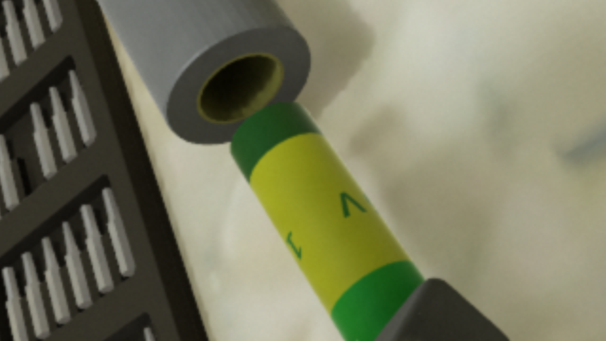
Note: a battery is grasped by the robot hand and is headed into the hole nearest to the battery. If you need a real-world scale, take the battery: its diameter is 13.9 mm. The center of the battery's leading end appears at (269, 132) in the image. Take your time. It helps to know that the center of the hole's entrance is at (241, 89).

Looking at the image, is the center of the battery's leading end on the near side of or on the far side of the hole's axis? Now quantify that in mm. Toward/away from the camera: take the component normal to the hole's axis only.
3 mm to the near side
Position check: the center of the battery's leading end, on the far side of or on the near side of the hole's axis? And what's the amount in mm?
3 mm to the near side
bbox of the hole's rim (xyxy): [200, 55, 280, 121]
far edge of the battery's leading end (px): (282, 152)
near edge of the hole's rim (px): (226, 65)
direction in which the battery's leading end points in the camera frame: [-0.50, -0.70, 0.52]
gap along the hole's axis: 13 mm
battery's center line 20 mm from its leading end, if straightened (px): (330, 228)
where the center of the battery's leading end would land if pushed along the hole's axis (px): (234, 79)
